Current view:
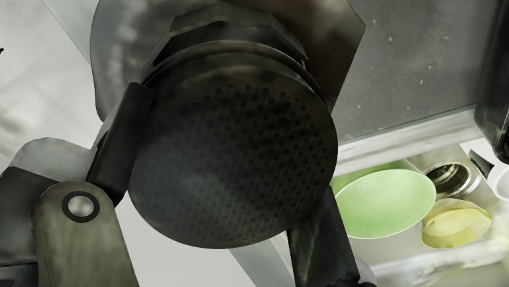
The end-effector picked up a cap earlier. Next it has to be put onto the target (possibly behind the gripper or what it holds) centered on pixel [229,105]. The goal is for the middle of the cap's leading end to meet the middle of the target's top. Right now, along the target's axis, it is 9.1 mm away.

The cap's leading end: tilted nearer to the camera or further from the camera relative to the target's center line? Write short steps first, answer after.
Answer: If it were straight, the cap would be seen about 40° from end-on
It's seen about 32° from end-on
Its back end leans 40 - 32 = 8° nearer to the camera, so its leading end points further from the camera
=> further
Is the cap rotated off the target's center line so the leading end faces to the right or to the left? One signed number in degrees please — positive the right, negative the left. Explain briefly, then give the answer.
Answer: Leading end at (228, 145)
10 mm back along its center line: (233, 160)
If it were straight, that would be at (228, 164)
The difference has a component of 5.2 px to the right
At about 3.0 px/mm, that's 5.2 / 3.0 = 1.7 mm
Its back end leans asin(1.7 / 10) = 10° that way, so its leading end points to the left
=> -10
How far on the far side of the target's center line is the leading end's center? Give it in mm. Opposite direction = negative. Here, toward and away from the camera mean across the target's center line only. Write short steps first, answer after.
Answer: Leading end at (228, 145), target at (229, 105)
Gap along the axis ≈ 9.1 mm
Pushed straight on, it lands at (229, 129)
Its miss has a component of 24.1 px further from the camera
Scale that way ≈ 2.22 px/mm
Offset = 24.1 / 2.22 = 10.9 mm
=> 10.9
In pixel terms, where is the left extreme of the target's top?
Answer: (138, 102)
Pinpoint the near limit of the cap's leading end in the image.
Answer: (228, 38)
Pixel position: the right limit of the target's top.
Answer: (315, 108)
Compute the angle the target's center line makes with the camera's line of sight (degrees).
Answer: 33 degrees
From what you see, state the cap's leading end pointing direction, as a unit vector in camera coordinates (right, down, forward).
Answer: [-0.23, -0.50, 0.84]
